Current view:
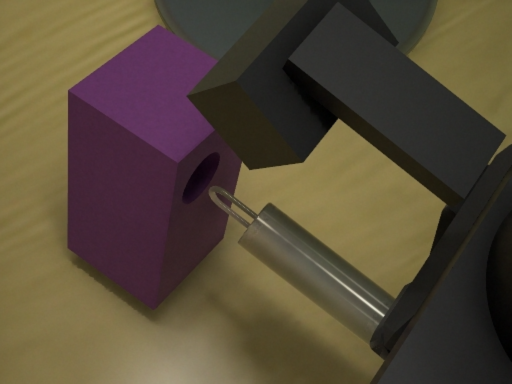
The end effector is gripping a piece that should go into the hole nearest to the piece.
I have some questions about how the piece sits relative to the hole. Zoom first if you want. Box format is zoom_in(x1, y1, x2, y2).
zoom_in(160, 70, 420, 330)
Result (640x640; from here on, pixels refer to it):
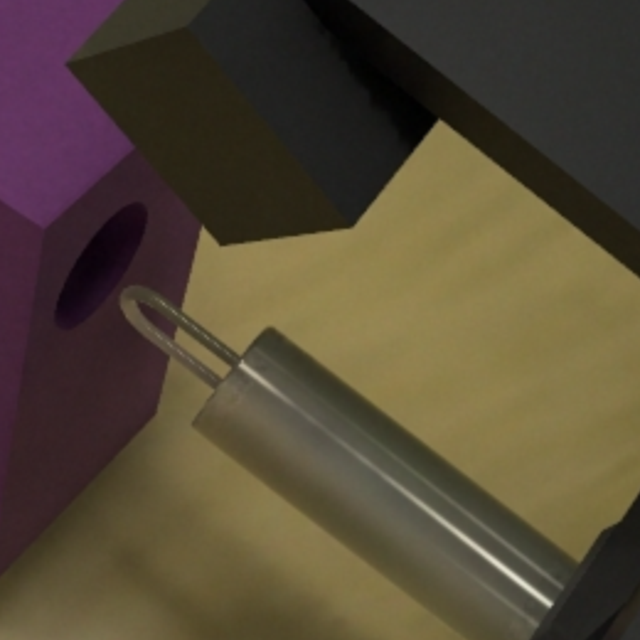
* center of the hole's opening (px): (101, 266)
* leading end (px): (121, 292)
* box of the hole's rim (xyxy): [54, 201, 147, 331]
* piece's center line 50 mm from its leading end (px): (415, 517)
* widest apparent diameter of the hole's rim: 151 px
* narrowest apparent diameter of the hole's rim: 47 px
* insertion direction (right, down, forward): [-0.81, -0.53, 0.25]
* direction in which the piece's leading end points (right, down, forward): [-0.79, -0.61, 0.07]
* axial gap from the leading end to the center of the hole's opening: 4.7 mm
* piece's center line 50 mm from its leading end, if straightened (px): (428, 495)
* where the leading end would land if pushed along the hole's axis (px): (94, 274)
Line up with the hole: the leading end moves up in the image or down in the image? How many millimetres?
up, 1.4 mm
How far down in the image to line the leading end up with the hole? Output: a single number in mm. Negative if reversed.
-1.4
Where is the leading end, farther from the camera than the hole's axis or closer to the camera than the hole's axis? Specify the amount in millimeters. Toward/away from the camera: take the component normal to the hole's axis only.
closer, 0.8 mm
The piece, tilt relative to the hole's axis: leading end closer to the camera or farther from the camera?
closer
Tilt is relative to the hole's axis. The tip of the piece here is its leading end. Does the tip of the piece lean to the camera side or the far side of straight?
It leans to the camera side, by 11°.
